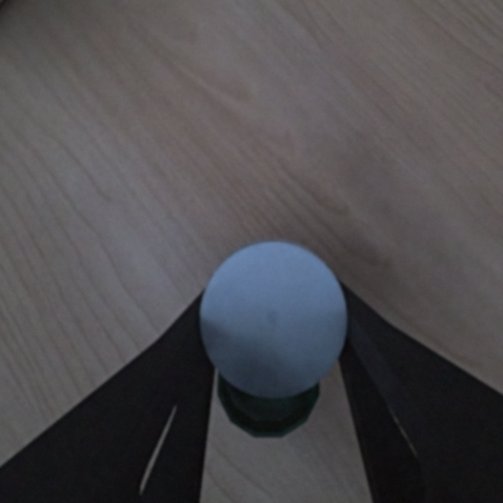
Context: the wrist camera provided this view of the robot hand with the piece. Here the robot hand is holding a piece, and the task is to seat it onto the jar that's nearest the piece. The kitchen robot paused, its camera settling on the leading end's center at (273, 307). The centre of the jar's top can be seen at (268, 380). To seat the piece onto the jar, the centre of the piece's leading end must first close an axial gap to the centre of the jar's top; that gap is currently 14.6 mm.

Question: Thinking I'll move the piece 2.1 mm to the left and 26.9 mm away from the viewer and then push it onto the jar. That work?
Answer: Yes. It's already straight, so go ahead.
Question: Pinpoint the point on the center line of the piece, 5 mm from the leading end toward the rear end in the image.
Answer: (273, 312)
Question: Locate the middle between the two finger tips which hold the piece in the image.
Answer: (272, 295)
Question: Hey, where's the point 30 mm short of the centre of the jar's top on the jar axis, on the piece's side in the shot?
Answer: (268, 446)
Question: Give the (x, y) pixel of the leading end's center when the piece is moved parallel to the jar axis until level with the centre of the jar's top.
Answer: (272, 295)
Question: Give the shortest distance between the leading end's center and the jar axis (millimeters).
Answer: 27.0 mm
